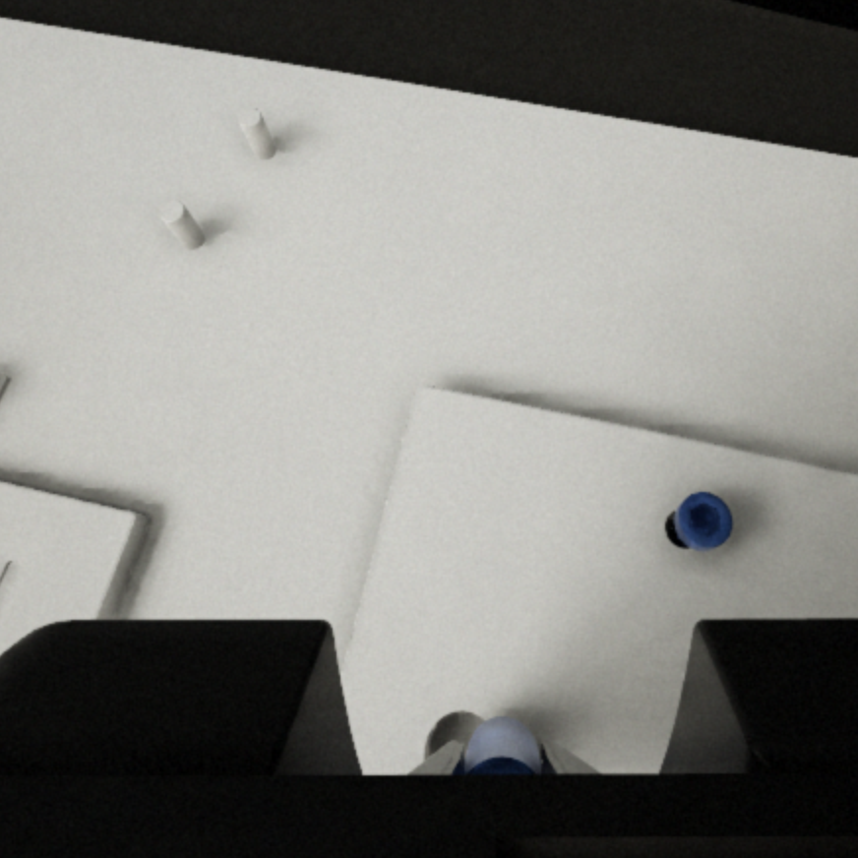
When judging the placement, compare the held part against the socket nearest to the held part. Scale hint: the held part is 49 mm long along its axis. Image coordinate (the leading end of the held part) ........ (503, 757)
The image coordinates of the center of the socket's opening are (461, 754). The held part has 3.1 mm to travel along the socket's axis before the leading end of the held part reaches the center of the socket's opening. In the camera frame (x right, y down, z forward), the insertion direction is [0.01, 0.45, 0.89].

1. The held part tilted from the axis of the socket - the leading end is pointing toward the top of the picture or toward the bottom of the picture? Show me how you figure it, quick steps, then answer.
Leading end at (503, 757)
10 mm back along its center line: (503, 766)
If it were straight, that would be at (502, 762)
The difference has a component of 3.4 px toward the bottom of the picture
At about 5.74 px/mm, that's 3.4 / 5.74 = 0.6 mm
Its tail end leans asin(0.6 / 10) = 3° that way, so its leading end points toward the top of the picture
So: up
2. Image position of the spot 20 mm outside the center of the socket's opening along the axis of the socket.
(455, 766)
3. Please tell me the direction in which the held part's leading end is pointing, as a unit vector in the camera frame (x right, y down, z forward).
[0.01, 0.40, 0.92]
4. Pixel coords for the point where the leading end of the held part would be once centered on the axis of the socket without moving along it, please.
(460, 756)
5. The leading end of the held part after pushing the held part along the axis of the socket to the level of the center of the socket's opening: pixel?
(503, 755)
